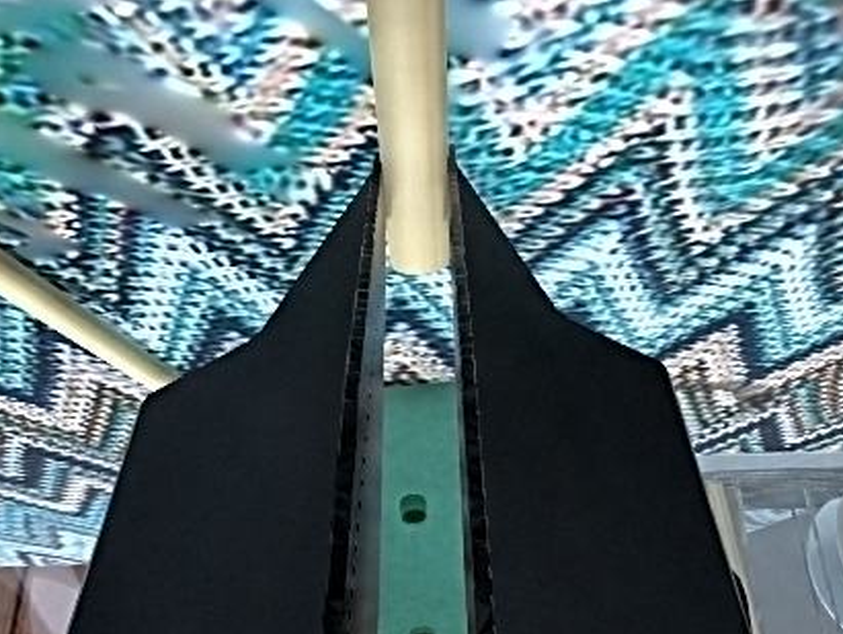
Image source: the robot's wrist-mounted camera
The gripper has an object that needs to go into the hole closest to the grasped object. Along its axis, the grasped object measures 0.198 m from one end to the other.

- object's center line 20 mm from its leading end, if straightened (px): [417, 147]
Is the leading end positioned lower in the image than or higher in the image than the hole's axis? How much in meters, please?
lower, 0.0062 m
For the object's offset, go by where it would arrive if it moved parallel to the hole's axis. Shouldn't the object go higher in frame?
Yes
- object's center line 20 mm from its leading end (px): [411, 98]
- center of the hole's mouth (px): [413, 508]
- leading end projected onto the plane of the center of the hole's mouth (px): [427, 533]
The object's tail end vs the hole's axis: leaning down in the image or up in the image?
up
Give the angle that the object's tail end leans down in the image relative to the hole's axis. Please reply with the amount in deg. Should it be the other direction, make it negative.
-16
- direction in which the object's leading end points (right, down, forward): [-0.01, 0.74, 0.67]
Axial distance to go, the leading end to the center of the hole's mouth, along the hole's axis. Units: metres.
Hard to tell from nearly end-on: about 0.1430 to 0.1680 m. A side view would settle it.
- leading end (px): [420, 258]
